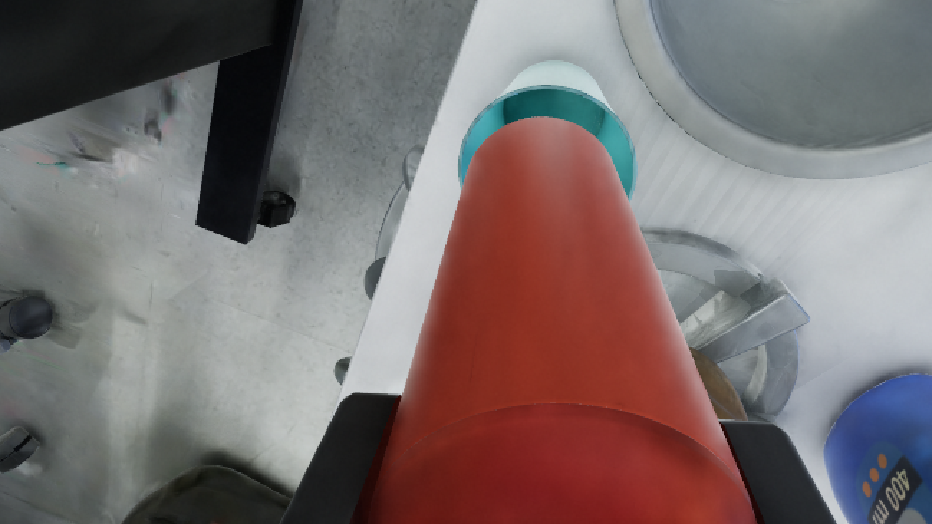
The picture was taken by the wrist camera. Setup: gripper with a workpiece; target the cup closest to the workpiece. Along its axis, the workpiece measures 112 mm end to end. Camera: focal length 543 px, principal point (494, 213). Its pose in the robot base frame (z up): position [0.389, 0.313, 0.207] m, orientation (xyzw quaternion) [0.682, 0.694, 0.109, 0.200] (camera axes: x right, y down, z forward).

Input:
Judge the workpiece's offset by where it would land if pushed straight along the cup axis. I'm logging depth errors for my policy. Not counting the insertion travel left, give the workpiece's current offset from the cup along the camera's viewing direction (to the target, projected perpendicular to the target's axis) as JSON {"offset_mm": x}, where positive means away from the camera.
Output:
{"offset_mm": -6}
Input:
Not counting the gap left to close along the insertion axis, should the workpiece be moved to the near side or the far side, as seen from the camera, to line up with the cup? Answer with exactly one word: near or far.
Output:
far
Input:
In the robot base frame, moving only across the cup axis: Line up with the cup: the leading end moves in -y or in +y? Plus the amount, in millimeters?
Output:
0 mm
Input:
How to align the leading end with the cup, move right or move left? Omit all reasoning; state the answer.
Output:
Right
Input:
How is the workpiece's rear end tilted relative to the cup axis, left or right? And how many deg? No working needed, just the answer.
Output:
Right, 4 degrees
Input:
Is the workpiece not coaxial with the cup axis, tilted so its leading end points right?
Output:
No
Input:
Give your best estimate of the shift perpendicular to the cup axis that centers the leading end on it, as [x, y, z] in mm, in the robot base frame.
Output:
[6.2, 0.3, 0.0]
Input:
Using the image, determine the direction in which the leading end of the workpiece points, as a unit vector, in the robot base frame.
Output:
[-0.01, -0.07, -1.00]
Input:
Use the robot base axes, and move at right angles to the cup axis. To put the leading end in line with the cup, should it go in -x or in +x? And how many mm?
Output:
+x, 6 mm
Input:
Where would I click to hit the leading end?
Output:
(540, 187)
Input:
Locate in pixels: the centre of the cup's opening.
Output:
(545, 174)
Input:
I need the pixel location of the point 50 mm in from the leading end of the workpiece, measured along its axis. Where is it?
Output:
(546, 322)
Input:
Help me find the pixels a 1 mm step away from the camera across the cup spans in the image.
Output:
3.4
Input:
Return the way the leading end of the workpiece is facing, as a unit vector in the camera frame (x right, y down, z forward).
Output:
[0.06, -0.44, 0.90]
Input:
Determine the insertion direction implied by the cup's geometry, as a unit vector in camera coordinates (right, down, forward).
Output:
[0.13, -0.43, 0.90]
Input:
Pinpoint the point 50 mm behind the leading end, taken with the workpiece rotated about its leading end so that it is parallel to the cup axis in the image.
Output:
(522, 318)
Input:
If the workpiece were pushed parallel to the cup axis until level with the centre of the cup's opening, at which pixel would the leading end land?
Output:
(545, 153)
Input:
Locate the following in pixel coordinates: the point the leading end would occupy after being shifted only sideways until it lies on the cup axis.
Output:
(540, 212)
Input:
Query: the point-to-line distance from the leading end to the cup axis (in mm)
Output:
6 mm
